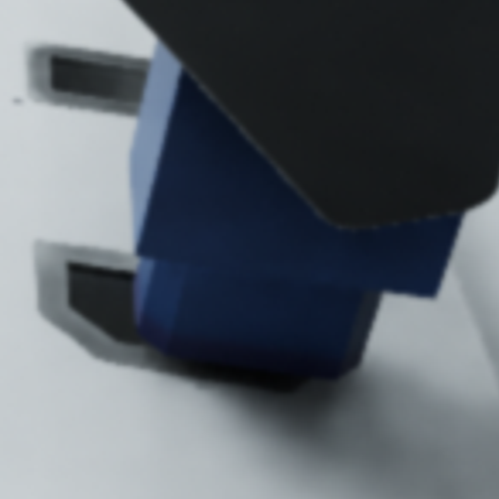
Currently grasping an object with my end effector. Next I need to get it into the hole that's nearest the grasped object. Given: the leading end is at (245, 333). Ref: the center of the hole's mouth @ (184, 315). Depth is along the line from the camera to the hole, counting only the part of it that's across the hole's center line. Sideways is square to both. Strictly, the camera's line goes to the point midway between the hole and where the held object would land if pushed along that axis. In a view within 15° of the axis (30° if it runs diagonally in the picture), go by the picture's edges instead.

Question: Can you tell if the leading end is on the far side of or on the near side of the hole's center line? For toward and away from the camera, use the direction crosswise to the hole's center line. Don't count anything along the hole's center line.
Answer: Near side
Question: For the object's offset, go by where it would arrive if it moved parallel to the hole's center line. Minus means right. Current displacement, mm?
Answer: -4.7 mm
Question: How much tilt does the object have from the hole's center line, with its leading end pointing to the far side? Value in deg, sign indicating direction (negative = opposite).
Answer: 4
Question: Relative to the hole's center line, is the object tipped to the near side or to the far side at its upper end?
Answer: Near side
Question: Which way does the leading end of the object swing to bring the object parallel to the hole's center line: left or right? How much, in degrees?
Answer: 0°
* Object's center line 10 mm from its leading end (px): (274, 229)
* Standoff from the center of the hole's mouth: 1.5 mm
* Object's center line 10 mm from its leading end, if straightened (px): (277, 224)
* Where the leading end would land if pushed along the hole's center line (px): (240, 349)
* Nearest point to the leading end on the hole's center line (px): (189, 300)
